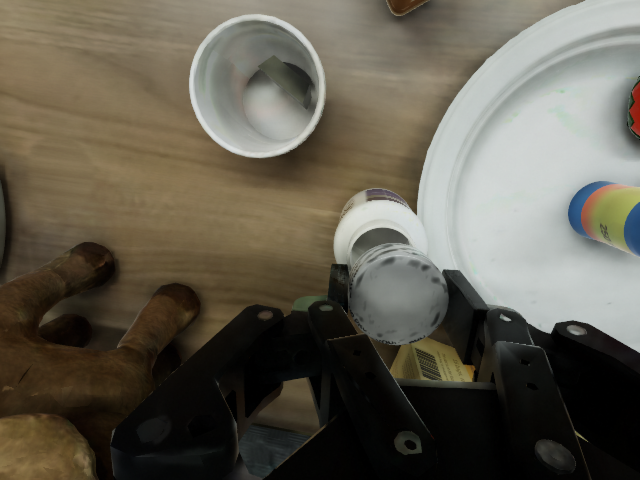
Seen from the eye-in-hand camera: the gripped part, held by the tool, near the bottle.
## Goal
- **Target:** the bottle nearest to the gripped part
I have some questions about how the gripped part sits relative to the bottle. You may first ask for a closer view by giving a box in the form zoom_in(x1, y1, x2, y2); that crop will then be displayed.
zoom_in(300, 190, 470, 360)
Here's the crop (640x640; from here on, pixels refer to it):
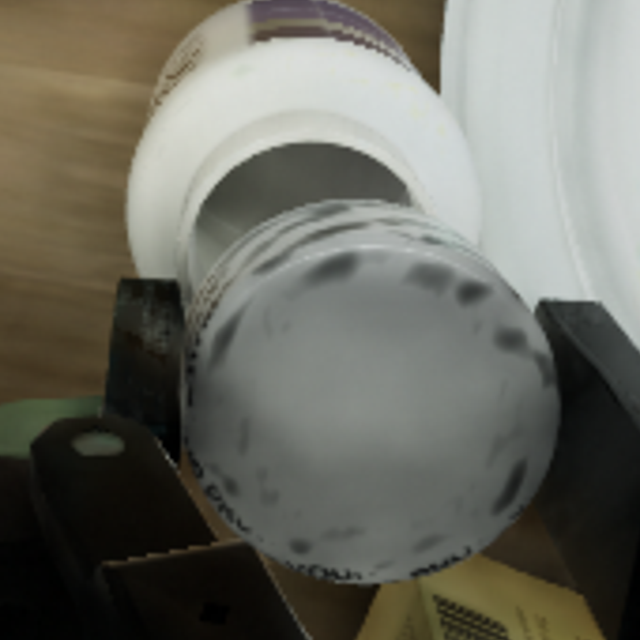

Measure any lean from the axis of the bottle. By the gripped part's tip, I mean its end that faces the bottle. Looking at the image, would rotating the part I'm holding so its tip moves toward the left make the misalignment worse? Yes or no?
Yes

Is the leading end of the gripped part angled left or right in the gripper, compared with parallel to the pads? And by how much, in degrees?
right, 1 deg

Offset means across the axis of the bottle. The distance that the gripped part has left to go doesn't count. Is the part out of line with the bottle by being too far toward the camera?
No

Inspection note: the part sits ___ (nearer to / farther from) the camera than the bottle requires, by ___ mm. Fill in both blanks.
Farther from, 10.7 mm

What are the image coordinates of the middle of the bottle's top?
(309, 261)

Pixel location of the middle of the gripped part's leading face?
(348, 359)

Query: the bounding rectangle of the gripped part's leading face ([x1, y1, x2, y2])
[179, 196, 519, 514]

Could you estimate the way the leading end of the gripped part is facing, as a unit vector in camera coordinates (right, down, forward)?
[0.05, -0.23, 0.97]

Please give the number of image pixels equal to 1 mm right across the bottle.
8.7

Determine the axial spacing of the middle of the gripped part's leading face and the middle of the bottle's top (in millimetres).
5.4 mm

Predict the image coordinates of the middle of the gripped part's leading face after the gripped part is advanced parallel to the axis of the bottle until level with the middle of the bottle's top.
(345, 343)
